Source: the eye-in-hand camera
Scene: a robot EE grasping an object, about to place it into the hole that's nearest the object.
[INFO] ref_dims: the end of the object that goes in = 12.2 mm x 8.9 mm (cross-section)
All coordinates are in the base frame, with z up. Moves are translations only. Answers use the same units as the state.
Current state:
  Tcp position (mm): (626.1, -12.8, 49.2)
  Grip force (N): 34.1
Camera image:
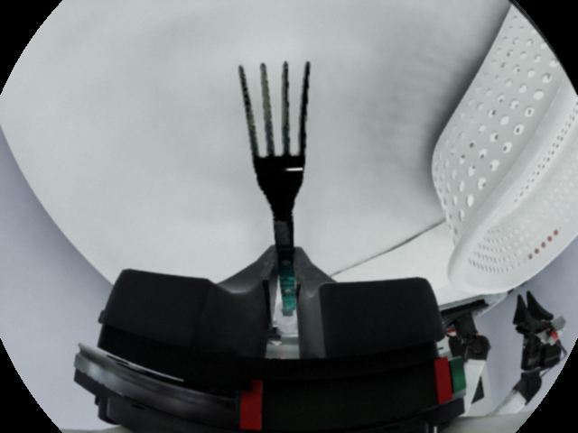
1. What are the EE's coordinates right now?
(626.1, -12.8, 49.2)
